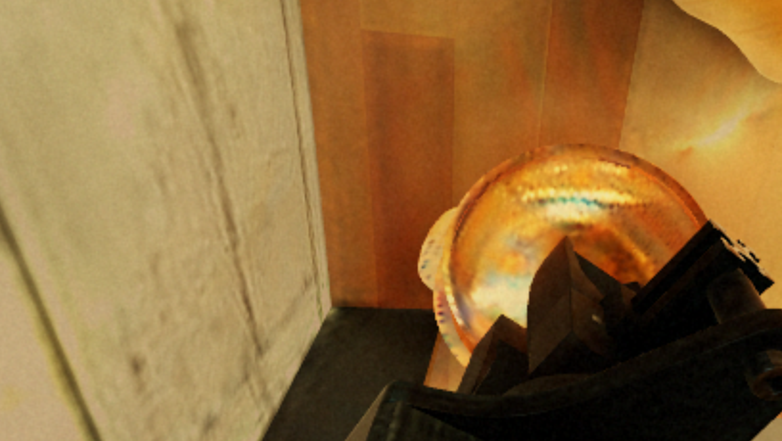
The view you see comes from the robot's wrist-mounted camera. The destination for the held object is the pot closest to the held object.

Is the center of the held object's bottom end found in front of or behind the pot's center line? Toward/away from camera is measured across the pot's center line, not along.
in front

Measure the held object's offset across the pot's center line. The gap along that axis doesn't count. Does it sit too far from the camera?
No.

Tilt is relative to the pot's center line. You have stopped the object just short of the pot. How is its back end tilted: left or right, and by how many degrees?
Left, 12°

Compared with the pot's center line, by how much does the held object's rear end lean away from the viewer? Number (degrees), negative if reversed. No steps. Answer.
-7

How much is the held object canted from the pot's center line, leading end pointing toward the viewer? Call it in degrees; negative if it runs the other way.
-7
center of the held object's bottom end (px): [576, 282]
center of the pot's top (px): [566, 302]
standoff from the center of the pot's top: 13.4 mm
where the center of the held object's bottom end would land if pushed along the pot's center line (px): [570, 261]
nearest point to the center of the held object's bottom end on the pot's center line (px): [571, 324]
